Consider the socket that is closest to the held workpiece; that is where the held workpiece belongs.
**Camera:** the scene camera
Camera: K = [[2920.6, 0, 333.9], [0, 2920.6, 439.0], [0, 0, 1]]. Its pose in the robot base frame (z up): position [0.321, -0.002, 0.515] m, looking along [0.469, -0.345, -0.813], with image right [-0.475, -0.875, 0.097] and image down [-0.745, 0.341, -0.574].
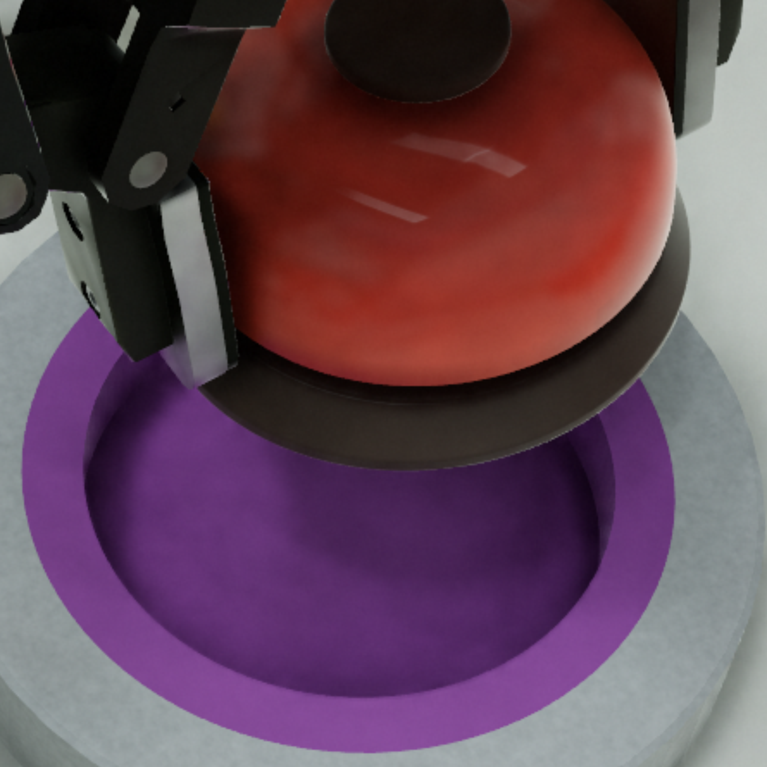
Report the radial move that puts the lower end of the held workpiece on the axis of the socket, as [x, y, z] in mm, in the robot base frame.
[-10.1, 12.4, 0.0]
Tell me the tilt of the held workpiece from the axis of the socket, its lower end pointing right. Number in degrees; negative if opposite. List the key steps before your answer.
Lower end at [418, 259]
30 mm back along its center line: [414, 105]
If it were straight, that would be at [447, 109]
The difference has a component of 33.1 px left
At about 8.05 px/mm, that's 33.1 / 8.05 = 4.1 mm
Its top leans asin(4.1 / 30) = 8° that way, so its lower end points right
Answer: 8
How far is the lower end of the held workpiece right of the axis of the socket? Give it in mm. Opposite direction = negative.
3.8
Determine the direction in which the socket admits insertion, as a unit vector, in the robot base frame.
[0.00, 0.00, -1.00]
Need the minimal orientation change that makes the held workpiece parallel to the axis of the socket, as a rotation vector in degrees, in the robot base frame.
[7, -4, 0]
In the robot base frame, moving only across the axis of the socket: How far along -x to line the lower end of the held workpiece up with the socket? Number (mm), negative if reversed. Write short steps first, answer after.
Move right ≈ -3.8 mm, along [-0.61, -0.79, 0.00]
Move farther from the camera ≈ -15.5 mm, along [0.79, -0.61, 0.00]
x: -3.8 × -0.61 + -15.5 × 0.79 = -9.9 mm
Answer: 9.9
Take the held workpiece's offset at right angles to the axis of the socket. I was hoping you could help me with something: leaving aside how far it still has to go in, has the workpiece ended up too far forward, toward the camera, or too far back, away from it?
back
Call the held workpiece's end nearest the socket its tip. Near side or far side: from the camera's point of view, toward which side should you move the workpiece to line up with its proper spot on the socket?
Near side
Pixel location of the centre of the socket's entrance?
[351, 468]
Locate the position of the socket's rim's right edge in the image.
[615, 518]
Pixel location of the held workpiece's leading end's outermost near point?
[379, 478]
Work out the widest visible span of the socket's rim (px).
532
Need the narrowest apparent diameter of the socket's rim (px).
433
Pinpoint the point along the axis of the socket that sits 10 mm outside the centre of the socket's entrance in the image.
[358, 426]
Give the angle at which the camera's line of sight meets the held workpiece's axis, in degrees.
40
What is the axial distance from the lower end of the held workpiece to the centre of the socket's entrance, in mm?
28.1
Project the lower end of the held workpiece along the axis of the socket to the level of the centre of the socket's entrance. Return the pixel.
[394, 384]
